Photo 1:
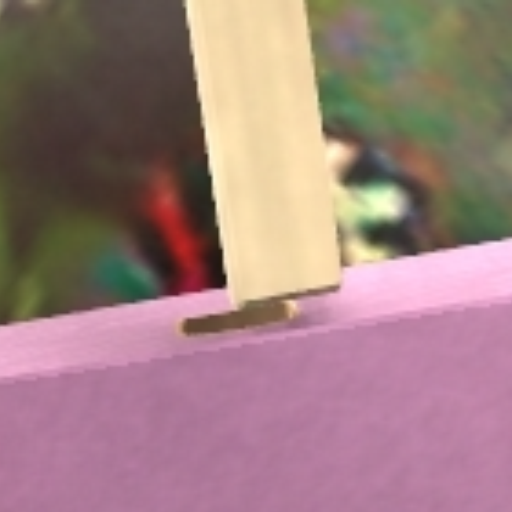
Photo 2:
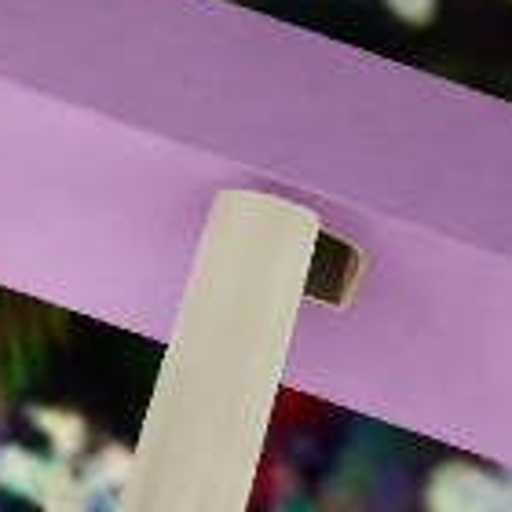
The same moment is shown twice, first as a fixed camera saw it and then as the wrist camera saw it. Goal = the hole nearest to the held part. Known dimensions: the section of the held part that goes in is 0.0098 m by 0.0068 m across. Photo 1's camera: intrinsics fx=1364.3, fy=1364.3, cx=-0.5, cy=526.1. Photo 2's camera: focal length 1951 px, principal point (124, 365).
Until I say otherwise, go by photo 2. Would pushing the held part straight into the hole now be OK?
Not yet. Swing the held part's rear end 12 degrees toward the camera, pivoting on its leading end. Turn it 6 degrees clockwise, as seen from its rear end. Move the held part 0.41 cm right and 0.52 cm away from the camera. Then slide it straight in.

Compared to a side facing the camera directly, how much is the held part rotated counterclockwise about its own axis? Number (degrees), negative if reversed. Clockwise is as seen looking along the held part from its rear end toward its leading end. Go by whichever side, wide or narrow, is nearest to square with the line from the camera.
1
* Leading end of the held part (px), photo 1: (288, 300)
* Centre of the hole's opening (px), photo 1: (236, 319)
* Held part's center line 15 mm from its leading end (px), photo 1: (262, 131)
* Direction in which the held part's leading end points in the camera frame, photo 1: [0.18, 0.97, 0.15]
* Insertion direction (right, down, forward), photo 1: [0.19, 0.92, 0.35]
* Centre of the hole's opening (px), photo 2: (301, 258)
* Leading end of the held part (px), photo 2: (265, 215)
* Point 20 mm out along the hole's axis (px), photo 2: (270, 390)
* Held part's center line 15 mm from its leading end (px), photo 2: (232, 337)
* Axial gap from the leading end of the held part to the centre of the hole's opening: 0.21 cm
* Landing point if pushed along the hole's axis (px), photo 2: (269, 202)
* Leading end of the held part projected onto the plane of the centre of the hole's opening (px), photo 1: (291, 323)
